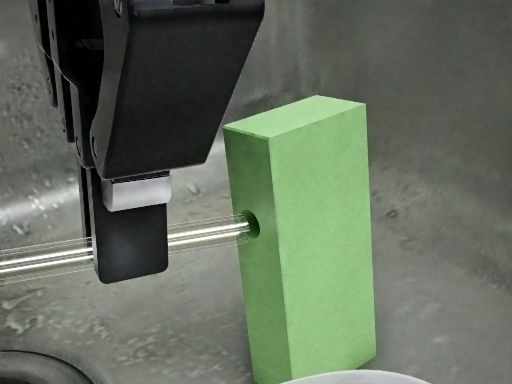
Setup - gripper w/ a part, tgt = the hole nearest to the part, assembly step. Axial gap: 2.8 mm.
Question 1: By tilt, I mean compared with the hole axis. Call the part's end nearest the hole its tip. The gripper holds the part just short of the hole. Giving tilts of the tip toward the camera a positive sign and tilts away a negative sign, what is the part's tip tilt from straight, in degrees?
+8°

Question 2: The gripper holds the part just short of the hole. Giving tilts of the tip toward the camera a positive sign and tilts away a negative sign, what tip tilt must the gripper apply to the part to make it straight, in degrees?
-8°

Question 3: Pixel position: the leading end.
(244,228)

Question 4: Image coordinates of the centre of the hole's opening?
(249,223)

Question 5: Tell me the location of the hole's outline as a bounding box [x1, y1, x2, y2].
[240, 209, 259, 238]

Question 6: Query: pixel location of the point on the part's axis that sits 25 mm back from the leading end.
(173,239)

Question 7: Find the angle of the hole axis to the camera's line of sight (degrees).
57

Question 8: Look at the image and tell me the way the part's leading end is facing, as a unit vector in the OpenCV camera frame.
[0.90, -0.12, 0.42]

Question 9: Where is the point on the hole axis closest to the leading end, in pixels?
(243,226)

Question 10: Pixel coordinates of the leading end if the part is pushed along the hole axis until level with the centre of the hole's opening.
(250,225)

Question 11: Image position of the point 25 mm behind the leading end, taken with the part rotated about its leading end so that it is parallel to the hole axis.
(182,255)
